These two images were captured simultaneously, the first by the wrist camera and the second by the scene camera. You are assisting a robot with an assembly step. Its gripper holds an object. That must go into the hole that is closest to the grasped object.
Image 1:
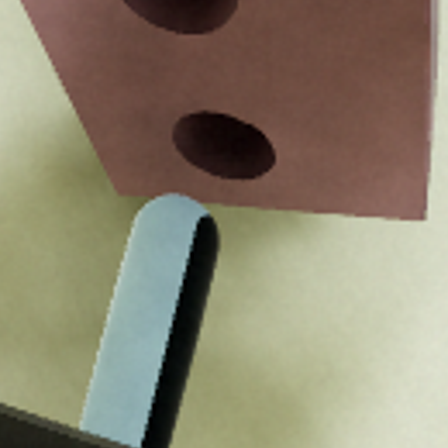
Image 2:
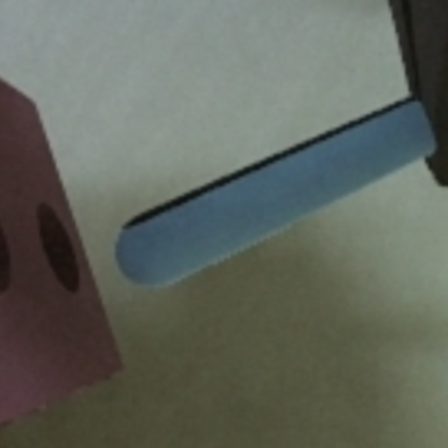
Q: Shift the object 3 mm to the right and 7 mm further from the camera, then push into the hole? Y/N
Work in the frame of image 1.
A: No. That move goes the wrong way. Tilt the object's tail end 9 degrees further from the camera, pivoting on its leading end. Move the object 3 mm to the right and 7 mm nearer to the camera. Then guide it straight in.
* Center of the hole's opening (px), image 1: (223, 147)
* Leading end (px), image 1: (183, 206)
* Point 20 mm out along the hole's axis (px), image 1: (192, 262)
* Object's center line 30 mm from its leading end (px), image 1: (136, 374)
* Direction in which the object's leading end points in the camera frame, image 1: [0.22, -0.68, 0.69]
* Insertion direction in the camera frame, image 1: [0.25, -0.78, 0.58]
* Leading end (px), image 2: (120, 266)
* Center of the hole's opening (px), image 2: (58, 247)
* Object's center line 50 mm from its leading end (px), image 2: (389, 146)
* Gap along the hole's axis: 8 mm
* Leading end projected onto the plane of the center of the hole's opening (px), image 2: (79, 280)
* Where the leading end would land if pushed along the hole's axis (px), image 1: (195, 166)
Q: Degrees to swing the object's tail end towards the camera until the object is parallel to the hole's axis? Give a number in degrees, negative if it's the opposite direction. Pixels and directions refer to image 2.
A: -8
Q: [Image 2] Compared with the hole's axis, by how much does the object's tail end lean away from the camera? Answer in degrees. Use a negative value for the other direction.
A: -8
